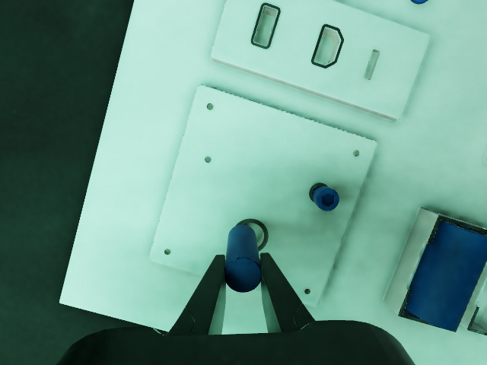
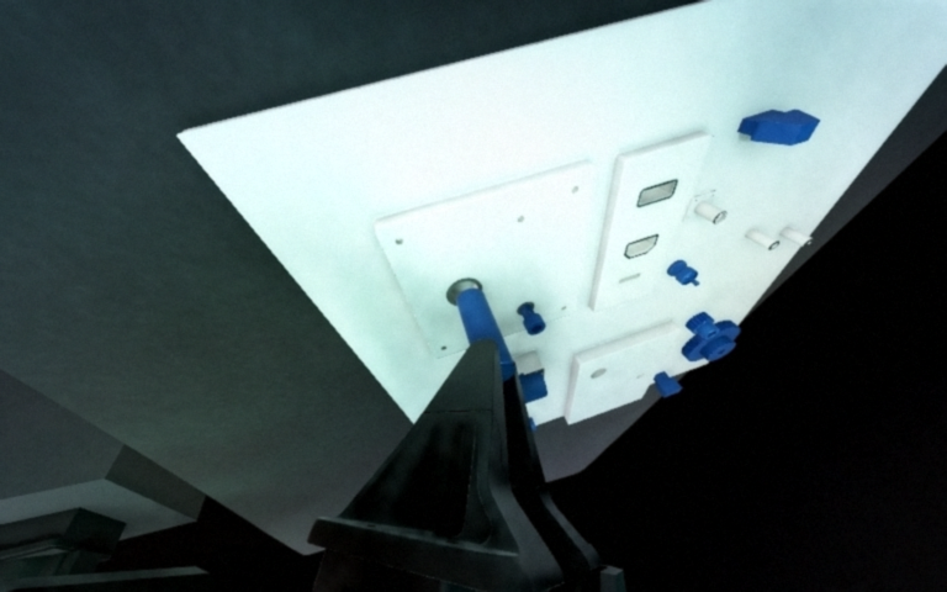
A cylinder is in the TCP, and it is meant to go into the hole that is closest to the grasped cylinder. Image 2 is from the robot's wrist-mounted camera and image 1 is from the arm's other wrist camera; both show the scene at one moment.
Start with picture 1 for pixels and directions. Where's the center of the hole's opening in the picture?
(250, 236)
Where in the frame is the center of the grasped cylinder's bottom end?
(242, 237)
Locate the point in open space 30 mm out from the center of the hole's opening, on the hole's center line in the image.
(253, 254)
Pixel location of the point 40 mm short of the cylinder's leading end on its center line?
(242, 266)
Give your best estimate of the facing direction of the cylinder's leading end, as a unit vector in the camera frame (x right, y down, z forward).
[-0.01, -0.16, 0.99]
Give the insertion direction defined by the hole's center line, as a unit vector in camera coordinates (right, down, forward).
[-0.03, -0.15, 0.99]
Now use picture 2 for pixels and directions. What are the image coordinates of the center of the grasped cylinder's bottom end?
(470, 298)
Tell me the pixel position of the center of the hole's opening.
(464, 292)
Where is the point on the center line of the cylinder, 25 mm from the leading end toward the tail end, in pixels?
(482, 332)
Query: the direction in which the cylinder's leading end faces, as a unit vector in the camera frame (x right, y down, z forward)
[-0.25, -0.65, 0.72]
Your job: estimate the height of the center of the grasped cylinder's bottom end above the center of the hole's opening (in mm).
11.9 mm
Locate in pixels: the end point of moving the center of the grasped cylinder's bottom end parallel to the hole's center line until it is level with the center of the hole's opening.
(465, 284)
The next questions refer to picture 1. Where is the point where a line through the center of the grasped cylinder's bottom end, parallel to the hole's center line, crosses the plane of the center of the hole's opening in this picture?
(241, 231)
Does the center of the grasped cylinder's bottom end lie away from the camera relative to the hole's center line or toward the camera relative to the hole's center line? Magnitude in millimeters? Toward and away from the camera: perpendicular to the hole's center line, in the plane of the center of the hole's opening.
toward, 3.7 mm
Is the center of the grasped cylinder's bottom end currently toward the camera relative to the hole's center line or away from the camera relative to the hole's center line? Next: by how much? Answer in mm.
toward, 3.7 mm
